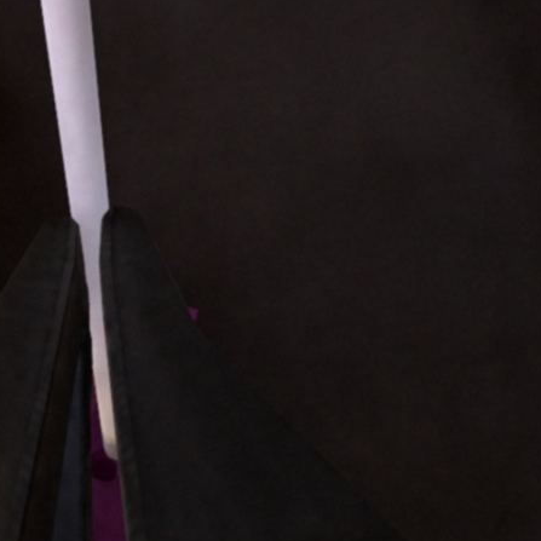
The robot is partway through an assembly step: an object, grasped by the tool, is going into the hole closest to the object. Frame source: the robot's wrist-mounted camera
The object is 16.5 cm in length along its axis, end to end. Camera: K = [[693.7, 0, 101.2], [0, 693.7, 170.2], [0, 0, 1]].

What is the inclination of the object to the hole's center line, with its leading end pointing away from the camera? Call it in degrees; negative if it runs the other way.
-1

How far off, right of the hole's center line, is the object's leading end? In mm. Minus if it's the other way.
3

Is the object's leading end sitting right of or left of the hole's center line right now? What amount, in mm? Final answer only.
3 mm right

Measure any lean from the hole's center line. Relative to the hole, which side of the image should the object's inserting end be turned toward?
Left

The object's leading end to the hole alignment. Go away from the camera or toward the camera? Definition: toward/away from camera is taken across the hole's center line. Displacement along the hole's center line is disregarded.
toward
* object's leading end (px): (117, 448)
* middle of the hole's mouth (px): (105, 464)
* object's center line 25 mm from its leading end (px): (111, 397)
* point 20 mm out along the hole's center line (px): (104, 428)
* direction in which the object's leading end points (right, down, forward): [0.06, 0.69, 0.72]
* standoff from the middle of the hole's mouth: 4 mm
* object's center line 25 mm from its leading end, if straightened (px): (118, 399)
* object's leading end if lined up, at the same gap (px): (105, 457)
